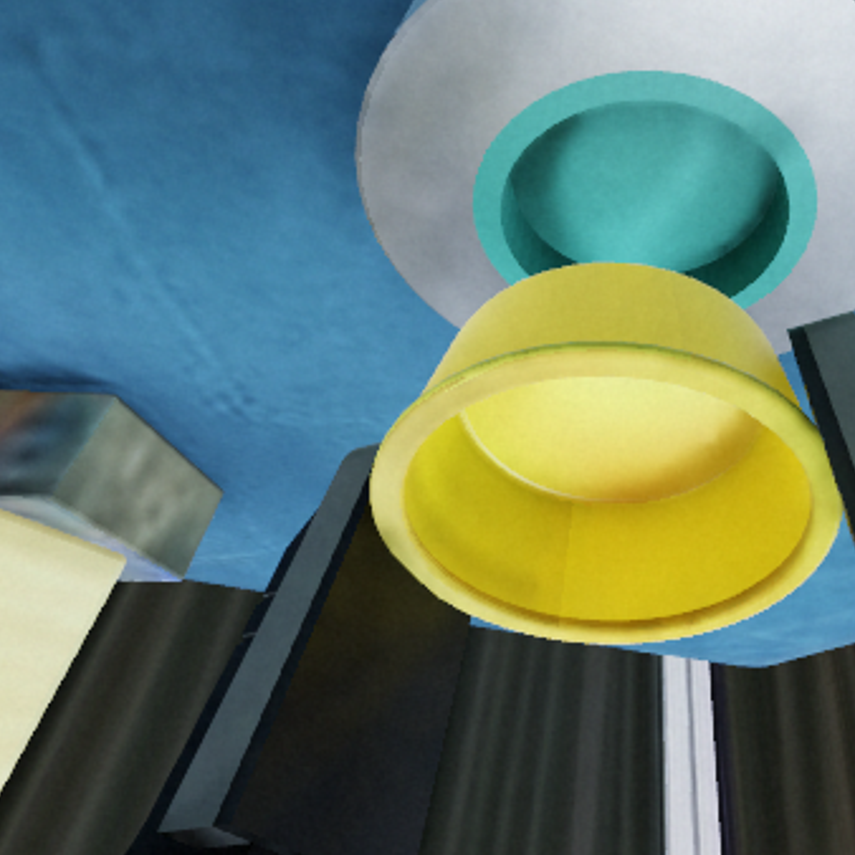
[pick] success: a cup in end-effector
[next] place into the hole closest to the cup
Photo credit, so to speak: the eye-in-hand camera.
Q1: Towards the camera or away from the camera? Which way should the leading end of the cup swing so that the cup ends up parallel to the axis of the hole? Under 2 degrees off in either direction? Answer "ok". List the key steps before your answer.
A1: If it were straight, the cup would be seen about 57° from end-on
It's seen about 45° from end-on
Its rear end leans 57 - 45 = 12° towards the camera, so its leading end points away from the camera
Final answer: towards
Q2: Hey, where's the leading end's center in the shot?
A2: [613, 397]
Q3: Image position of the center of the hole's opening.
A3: [644, 228]
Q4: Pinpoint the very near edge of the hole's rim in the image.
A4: [648, 99]
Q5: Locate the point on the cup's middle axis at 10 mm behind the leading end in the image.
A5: [610, 460]
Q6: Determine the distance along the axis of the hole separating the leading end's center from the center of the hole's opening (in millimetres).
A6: 32.1
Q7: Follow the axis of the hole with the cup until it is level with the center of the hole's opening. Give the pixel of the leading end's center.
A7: [619, 227]
